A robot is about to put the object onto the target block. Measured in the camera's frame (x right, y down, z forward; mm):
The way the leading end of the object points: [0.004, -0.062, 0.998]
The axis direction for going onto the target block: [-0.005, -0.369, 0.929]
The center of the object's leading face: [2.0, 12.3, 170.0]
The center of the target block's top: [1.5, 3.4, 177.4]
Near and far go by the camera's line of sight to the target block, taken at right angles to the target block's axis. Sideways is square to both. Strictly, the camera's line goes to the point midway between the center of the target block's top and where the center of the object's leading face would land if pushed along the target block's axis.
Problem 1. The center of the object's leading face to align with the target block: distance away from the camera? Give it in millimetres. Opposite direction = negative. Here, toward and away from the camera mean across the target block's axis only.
-5.6

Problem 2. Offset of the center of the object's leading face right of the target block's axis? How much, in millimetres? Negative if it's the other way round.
0.3

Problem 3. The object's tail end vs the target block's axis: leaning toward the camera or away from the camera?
toward
